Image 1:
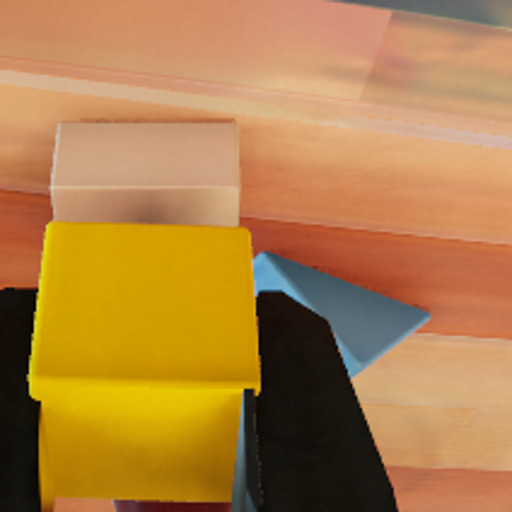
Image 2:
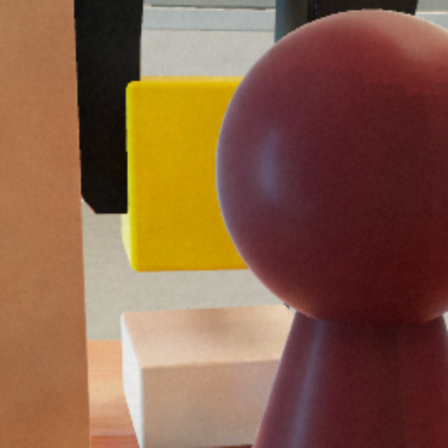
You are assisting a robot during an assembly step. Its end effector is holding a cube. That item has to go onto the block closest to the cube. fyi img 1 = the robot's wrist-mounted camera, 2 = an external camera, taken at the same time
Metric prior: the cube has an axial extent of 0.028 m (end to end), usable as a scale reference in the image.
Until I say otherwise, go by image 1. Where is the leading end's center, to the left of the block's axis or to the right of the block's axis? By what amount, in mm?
Right, 0.2 mm
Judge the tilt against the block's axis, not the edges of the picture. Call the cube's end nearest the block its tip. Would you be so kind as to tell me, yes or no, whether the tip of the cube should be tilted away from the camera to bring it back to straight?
No
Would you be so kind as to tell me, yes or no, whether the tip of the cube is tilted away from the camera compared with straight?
Yes
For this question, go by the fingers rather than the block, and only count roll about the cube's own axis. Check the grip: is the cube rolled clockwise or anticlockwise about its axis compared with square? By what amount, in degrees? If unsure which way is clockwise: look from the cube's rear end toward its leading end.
Clockwise, 2°
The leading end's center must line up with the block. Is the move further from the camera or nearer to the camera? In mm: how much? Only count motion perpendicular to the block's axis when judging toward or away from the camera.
Further, 4.9 mm
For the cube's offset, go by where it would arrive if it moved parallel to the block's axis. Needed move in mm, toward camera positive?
-4.9 mm
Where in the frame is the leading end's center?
(146, 287)
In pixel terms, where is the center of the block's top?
(146, 248)
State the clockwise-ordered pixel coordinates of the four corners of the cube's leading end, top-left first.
(46, 216), (251, 223), (234, 349), (54, 343)
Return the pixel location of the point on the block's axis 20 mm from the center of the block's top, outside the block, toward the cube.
(142, 355)
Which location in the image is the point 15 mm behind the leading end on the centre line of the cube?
(144, 369)
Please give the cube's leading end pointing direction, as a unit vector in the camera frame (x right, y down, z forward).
[0.00, -0.66, 0.75]
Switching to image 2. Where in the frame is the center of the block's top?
(217, 332)
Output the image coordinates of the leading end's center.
(214, 256)
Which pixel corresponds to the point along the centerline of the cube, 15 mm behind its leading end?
(213, 163)
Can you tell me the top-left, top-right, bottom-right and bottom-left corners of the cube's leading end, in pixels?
(122, 245), (287, 242), (316, 269), (131, 273)
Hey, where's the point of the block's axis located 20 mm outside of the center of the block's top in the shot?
(216, 210)
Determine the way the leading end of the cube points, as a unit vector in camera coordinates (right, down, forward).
[-0.01, 0.98, 0.22]
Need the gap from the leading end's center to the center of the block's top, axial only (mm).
11.3 mm
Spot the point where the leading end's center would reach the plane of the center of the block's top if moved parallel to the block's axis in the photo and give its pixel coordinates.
(215, 323)
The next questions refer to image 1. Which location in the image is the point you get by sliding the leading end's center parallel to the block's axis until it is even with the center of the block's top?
(148, 228)
